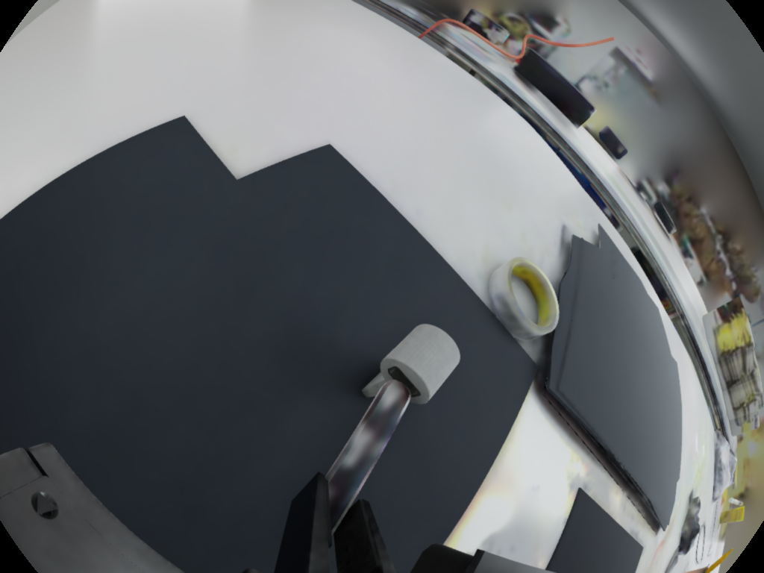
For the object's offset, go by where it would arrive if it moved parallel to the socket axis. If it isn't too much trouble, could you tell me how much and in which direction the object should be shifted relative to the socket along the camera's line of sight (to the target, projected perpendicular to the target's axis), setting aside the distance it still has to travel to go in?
3.1 mm toward the camera
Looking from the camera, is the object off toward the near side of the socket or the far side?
Far side
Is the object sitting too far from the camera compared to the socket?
Yes
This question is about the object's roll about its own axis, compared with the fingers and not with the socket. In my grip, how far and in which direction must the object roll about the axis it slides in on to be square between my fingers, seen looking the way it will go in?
8° clockwise
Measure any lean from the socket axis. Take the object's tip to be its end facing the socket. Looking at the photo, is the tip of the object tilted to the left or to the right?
To the left.
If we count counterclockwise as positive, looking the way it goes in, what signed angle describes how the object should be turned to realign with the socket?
-9°
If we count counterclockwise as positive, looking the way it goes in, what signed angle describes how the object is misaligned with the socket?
9°
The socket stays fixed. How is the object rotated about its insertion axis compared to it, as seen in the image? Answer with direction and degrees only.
counterclockwise 9 degrees
